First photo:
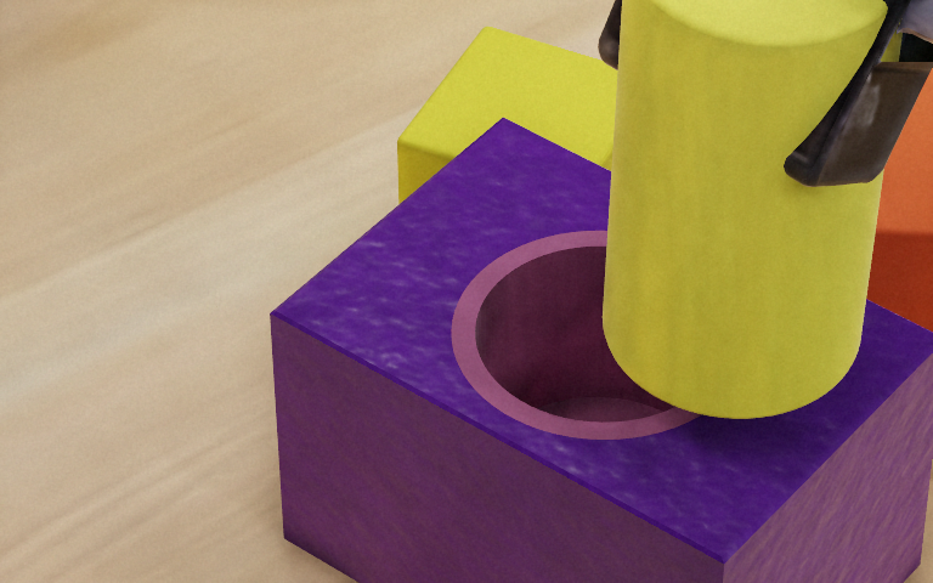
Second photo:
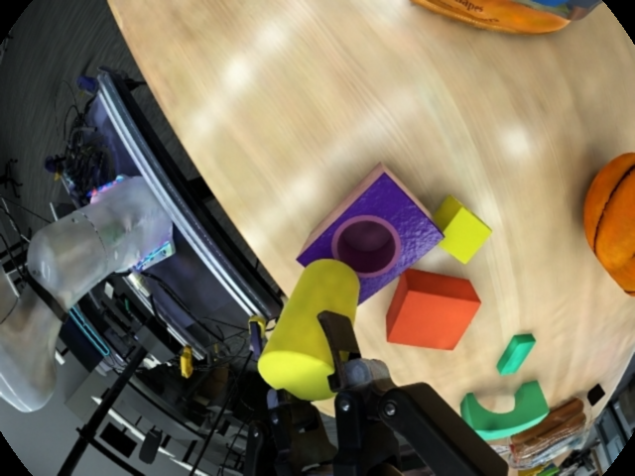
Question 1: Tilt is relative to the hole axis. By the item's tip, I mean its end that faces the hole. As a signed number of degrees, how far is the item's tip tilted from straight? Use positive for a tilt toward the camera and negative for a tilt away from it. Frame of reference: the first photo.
-2°

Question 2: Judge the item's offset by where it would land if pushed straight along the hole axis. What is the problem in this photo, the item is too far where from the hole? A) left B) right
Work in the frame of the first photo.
B

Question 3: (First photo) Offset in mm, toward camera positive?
20 mm

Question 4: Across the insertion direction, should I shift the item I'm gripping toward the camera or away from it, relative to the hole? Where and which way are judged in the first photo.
I should shift it away from the camera.

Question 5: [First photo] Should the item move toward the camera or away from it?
away
